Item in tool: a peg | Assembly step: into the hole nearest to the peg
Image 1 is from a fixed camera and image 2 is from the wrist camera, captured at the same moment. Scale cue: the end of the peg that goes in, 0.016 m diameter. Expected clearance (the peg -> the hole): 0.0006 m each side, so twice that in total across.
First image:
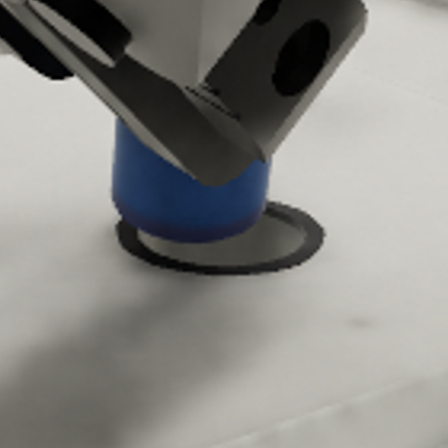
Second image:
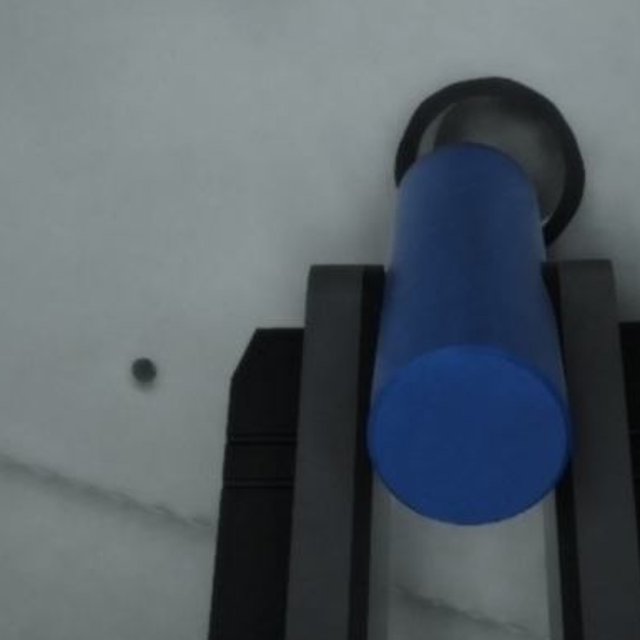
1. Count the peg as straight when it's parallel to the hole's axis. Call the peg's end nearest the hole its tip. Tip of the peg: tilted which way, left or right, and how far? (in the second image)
13° to the left

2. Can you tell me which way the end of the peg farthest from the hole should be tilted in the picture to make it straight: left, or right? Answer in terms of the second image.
Left

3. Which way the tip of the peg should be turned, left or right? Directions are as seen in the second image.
It should be turned to the right.

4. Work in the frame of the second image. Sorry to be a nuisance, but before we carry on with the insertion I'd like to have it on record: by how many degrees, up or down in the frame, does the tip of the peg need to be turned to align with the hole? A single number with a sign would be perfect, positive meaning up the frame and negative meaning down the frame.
-8°

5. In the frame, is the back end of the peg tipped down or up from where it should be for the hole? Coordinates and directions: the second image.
down

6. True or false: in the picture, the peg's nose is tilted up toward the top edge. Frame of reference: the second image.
True

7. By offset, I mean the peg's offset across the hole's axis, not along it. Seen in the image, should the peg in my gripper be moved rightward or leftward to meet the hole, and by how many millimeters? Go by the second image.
Rightward, 2 mm

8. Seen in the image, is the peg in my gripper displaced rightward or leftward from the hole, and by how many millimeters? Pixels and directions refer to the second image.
Leftward, 2 mm

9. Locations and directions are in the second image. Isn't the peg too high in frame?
No
